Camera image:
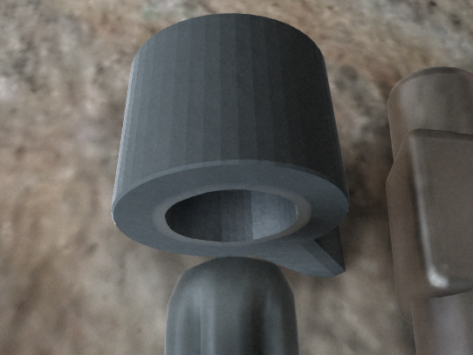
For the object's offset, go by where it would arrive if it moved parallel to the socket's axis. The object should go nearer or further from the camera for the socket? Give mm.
Further, 2.6 mm.
